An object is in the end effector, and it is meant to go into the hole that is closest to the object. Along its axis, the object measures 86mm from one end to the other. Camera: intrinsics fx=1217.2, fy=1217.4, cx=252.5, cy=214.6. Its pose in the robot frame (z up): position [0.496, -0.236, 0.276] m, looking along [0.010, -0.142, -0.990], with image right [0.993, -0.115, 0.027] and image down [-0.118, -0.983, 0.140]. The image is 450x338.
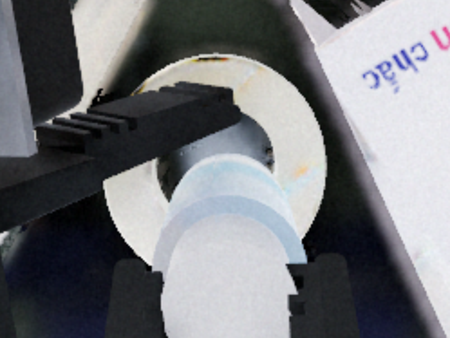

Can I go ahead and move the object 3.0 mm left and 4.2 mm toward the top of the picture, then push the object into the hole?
Yes. It's already straight, so go ahead.

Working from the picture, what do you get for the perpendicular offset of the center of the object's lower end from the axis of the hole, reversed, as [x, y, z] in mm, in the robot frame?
[-2.5, 4.5, 0.0]

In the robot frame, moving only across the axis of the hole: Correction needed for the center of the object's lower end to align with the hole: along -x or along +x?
-x

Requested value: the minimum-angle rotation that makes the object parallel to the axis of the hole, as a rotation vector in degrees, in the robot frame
[0, 1, 0]

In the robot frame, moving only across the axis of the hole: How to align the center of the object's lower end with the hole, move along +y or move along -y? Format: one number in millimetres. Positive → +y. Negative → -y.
4.5

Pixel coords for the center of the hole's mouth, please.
(214, 171)

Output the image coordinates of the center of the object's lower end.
(229, 208)

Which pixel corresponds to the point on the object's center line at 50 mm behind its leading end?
(229, 255)

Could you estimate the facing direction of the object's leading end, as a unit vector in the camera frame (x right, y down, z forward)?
[-0.02, -0.14, 0.99]

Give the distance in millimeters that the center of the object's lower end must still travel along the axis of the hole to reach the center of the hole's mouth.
Unclear when looking along the axis: probably 10 to 37 mm. A look from the side would help.

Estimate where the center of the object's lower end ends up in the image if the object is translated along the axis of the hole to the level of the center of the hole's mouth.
(228, 190)

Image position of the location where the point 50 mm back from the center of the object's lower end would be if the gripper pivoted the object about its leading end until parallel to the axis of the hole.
(232, 254)
